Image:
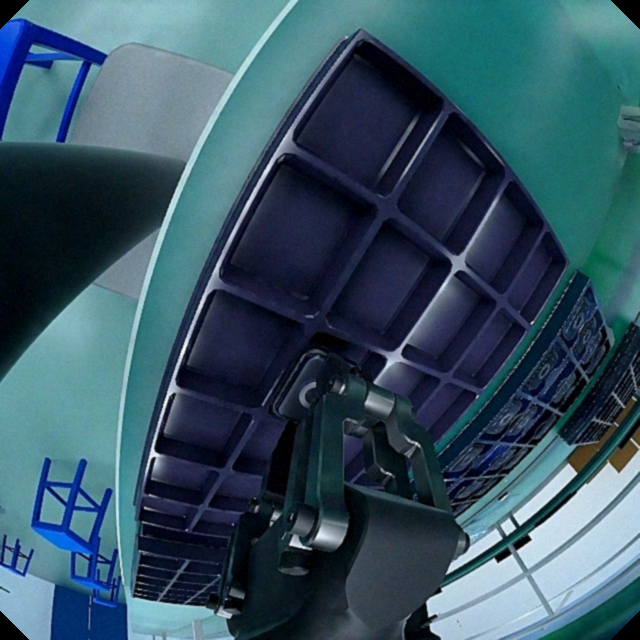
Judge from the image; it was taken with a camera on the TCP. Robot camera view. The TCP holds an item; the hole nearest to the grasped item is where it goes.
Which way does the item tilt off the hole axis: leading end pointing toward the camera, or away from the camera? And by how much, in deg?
10° away
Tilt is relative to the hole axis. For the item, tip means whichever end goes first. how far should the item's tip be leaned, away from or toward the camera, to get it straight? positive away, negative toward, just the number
-10°
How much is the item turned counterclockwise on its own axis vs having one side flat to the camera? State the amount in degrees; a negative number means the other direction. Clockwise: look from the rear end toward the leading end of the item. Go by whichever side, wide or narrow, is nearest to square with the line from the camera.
-34
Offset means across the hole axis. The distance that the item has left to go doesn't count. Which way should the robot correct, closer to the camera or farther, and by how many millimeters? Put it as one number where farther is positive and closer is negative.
+11 mm
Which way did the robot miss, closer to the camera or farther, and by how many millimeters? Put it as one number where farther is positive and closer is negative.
-11 mm
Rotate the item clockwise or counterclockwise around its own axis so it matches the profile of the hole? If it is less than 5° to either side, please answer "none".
none
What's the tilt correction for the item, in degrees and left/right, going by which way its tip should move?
7° left
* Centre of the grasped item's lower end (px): x=315, y=386
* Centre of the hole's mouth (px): x=327, y=387
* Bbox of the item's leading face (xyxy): [272, 343, 359, 422]
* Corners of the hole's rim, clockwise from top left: x=316, y=328, x=390, y=358, x=335, y=429, x=264, y=413
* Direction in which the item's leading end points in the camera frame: [-0.07, -0.35, 0.93]
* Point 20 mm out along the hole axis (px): x=336, y=408
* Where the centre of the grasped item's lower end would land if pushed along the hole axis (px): x=312, y=379
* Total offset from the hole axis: 13 mm
